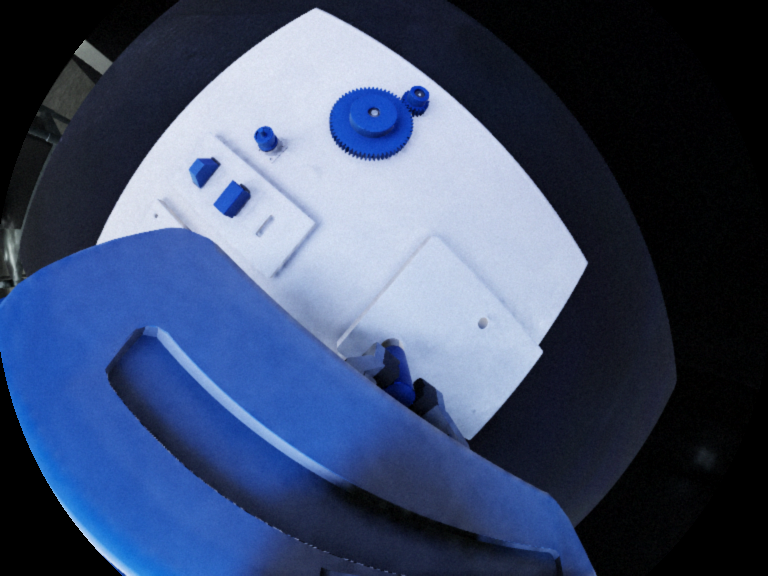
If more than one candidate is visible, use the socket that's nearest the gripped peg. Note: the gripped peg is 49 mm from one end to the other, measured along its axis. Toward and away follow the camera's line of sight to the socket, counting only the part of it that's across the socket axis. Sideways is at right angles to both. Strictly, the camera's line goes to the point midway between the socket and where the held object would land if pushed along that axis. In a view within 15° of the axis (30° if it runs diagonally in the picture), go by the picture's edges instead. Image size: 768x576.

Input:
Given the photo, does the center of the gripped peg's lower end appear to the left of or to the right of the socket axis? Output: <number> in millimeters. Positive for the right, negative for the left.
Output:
-1.6

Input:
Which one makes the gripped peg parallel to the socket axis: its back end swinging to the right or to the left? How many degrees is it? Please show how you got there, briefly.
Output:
Leading end at [392, 356]
30 mm back along its center line: [395, 378]
If it were straight, that would be at [404, 376]
The difference has a component of 8.6 px to the left
At about 1.94 px/mm, that's 8.6 / 1.94 = 4.4 mm
Its back end leans asin(4.4 / 30) = 8° that way, so its leading end points to the right
Answer: Right, 8°

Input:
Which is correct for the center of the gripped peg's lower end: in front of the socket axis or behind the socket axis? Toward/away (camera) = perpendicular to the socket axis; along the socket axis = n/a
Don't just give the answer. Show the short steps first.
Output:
Leading end at [392, 356], socket at [391, 350]
Gap along the axis ≈ 21.6 mm
Pushed straight in, it lands at [386, 346]
Its miss has a component of 6.0 px toward the viewer
Scale that way ≈ 1.32 px/mm
Offset = 6.0 / 1.32 = 4.5 mm
Answer: In front
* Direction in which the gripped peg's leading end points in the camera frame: [-0.02, -0.13, 0.99]
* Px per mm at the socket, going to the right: 1.4
